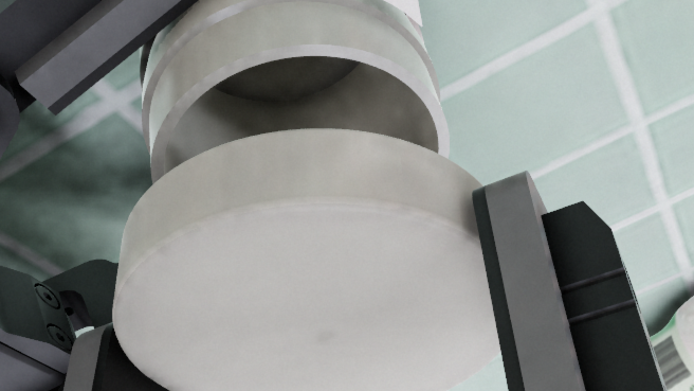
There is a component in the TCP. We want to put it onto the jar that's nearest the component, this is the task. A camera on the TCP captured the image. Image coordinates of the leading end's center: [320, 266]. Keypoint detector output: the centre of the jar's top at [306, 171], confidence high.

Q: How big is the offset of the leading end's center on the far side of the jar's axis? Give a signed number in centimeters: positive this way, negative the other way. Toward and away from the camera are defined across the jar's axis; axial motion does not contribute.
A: +0.06
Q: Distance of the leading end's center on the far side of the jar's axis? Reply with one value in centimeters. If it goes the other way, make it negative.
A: +0.06
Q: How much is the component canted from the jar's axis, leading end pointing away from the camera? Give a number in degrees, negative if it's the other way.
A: -2
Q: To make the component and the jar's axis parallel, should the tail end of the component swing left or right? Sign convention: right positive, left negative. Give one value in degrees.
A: +7
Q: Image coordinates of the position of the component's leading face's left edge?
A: [131, 283]
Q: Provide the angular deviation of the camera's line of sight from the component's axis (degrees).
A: 53
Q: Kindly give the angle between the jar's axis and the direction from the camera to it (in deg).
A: 44
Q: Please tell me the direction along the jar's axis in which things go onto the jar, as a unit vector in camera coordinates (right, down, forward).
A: [-0.21, -0.78, 0.59]
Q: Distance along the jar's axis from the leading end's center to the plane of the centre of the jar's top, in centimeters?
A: 1.85 cm
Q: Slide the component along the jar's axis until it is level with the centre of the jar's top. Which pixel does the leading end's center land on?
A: [303, 174]
